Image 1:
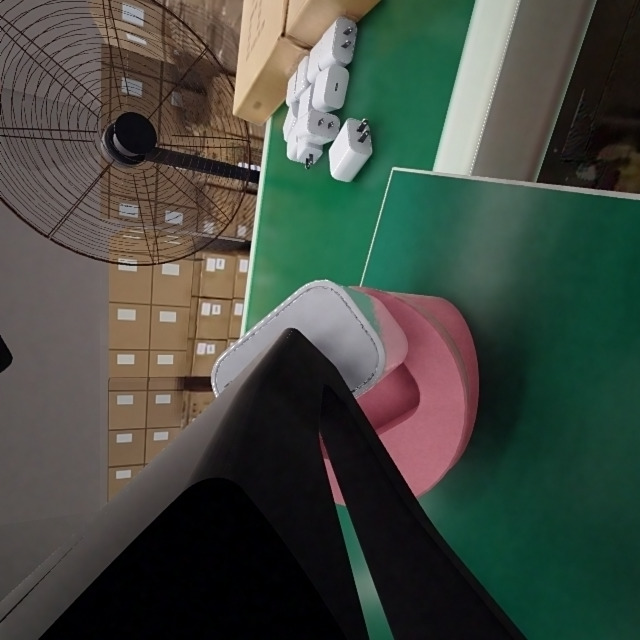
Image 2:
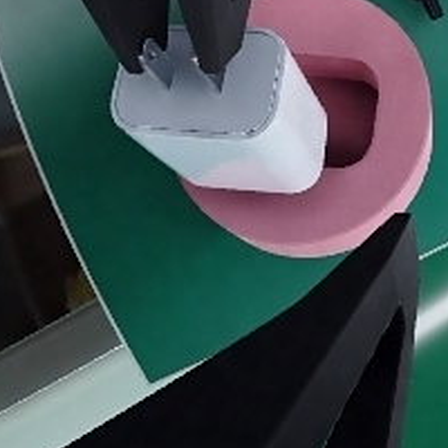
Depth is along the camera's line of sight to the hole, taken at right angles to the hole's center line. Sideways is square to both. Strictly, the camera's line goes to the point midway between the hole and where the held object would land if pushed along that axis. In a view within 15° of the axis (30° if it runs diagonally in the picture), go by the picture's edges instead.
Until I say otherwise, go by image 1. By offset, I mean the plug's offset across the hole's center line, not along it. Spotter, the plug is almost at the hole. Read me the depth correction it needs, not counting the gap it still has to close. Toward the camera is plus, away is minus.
-7.0 mm
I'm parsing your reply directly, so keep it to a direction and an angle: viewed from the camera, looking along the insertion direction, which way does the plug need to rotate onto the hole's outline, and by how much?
clockwise 2°
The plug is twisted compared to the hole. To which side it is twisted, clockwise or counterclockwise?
Counterclockwise
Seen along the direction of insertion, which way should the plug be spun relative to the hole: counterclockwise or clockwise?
It should be spun clockwise.
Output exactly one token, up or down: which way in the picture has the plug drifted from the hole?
up
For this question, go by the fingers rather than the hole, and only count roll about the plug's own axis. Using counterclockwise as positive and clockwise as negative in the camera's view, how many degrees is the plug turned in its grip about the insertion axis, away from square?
+3°
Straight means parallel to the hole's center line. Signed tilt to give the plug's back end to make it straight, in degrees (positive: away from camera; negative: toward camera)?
+4°
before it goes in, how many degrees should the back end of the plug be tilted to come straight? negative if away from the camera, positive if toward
-4°
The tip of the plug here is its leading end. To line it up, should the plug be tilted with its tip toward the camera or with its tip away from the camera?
Tilt it 4° with its tip toward the camera.
